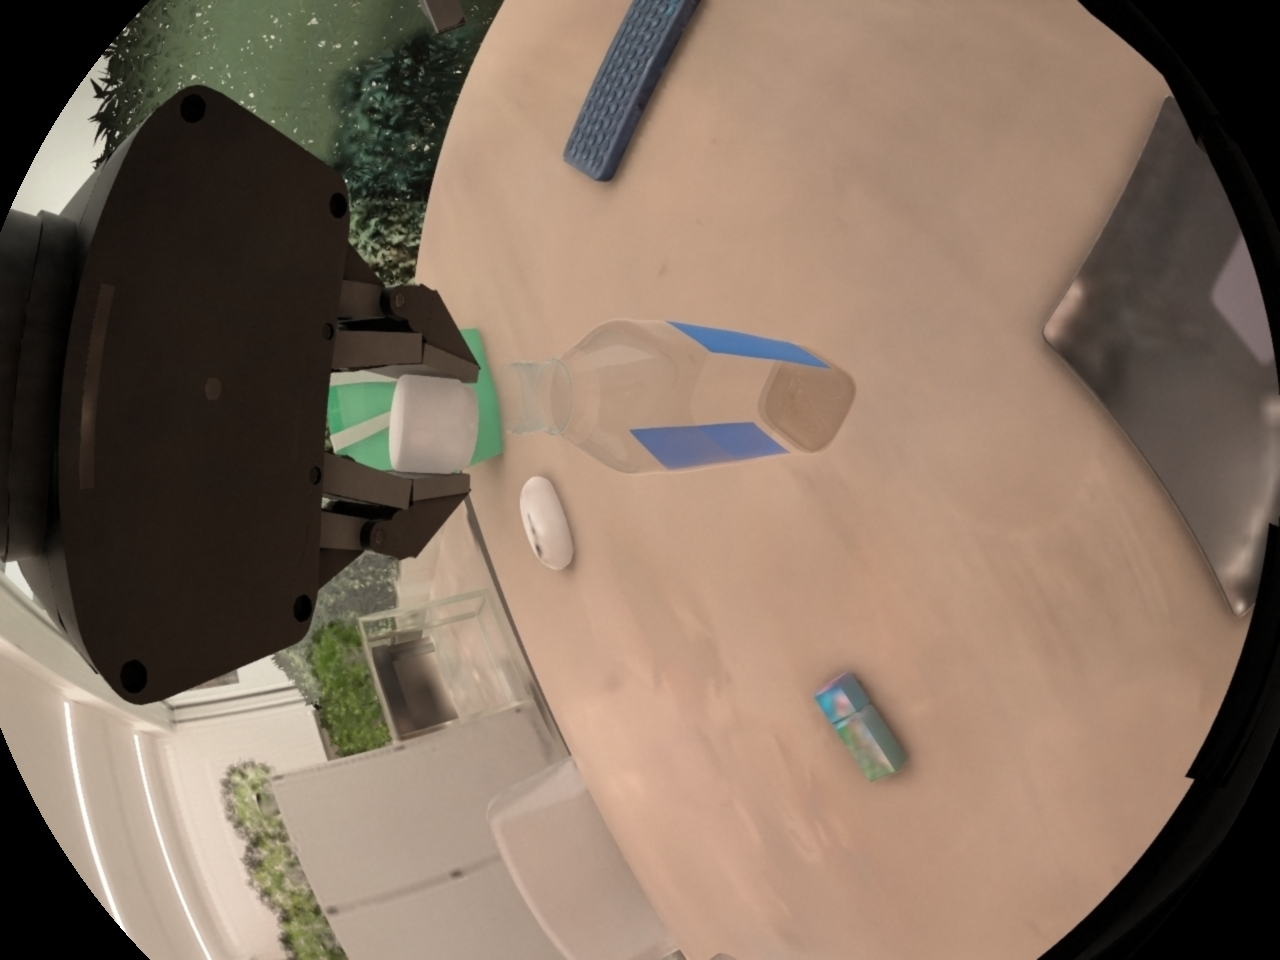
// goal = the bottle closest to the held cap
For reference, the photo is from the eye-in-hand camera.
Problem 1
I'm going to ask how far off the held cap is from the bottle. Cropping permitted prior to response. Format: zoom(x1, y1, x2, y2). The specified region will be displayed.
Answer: zoom(370, 330, 570, 530)
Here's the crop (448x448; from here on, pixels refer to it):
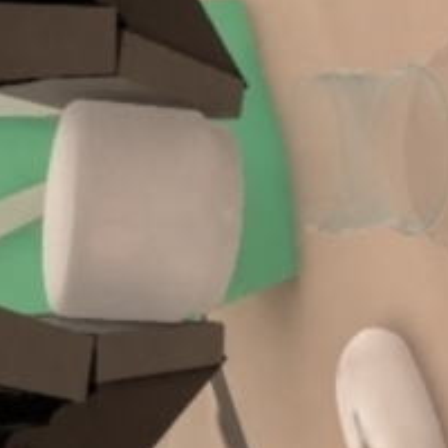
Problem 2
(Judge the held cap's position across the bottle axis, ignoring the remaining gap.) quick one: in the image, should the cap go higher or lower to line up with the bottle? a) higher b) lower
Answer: a
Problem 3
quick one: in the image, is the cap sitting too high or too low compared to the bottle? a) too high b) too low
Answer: b
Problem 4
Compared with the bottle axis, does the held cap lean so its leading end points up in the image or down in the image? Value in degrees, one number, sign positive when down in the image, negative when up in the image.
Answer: 8.1
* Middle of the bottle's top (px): (319, 152)
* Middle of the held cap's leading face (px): (212, 217)
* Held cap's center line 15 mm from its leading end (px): (119, 210)
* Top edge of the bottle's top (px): (317, 68)
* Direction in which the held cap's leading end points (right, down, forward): [0.78, 0.03, 0.63]
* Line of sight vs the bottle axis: 66.2°
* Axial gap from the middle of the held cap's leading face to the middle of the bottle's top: 18 mm
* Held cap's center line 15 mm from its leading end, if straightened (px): (119, 225)
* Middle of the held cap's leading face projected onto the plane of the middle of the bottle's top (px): (321, 210)
